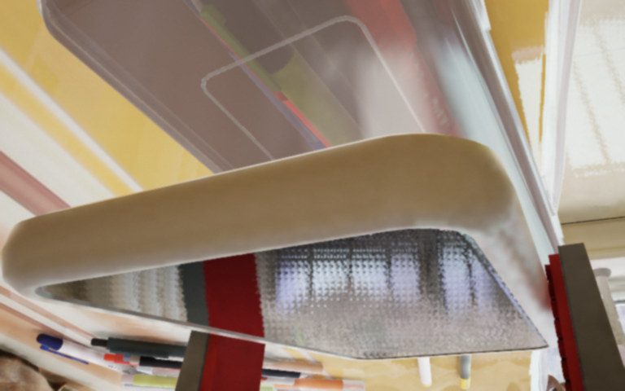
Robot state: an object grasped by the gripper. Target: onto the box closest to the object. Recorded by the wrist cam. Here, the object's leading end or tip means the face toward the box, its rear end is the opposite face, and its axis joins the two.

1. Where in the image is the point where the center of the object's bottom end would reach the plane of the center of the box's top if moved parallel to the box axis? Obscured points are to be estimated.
(373, 170)
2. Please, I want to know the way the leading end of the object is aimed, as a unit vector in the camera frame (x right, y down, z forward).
[-0.02, -0.93, 0.37]
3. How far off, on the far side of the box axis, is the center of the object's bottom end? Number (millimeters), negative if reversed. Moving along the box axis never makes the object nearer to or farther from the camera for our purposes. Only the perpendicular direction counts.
-11
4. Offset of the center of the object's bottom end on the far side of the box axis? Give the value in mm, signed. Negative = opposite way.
-11
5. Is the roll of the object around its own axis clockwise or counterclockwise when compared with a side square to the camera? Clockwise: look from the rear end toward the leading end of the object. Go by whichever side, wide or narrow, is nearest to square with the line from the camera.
Counterclockwise
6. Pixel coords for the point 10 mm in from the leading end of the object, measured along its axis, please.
(383, 328)
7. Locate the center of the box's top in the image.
(380, 192)
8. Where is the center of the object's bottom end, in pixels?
(380, 286)
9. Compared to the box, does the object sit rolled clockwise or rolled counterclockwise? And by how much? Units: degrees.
3.5 degrees clockwise
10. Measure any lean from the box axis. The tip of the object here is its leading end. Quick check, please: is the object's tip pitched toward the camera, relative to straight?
Yes
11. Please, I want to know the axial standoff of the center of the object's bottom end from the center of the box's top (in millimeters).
34
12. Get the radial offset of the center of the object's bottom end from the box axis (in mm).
11
